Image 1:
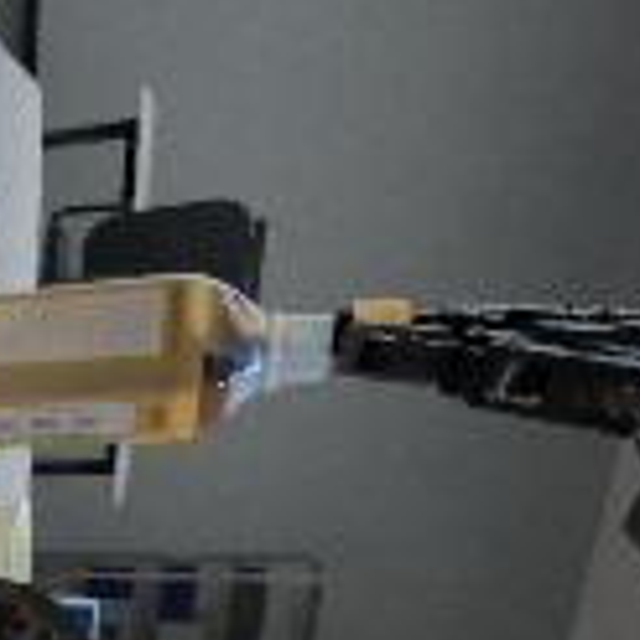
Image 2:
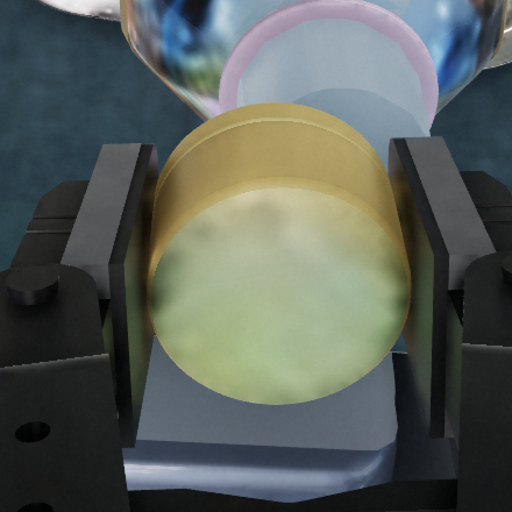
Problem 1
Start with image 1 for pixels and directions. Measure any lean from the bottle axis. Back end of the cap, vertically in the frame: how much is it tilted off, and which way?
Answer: 5°, down

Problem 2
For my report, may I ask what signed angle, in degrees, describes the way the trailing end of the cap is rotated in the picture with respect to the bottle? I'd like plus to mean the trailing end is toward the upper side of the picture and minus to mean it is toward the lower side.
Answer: -5°

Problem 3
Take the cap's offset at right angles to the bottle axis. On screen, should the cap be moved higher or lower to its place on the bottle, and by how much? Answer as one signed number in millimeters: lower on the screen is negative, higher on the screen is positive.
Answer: -2 mm

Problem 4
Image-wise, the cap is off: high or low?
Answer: High

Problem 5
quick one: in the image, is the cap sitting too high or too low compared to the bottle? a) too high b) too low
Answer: a

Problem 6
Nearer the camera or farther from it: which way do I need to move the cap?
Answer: Nearer the camera.

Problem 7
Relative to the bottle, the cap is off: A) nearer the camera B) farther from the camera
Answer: B

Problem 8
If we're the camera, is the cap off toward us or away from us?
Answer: away from us
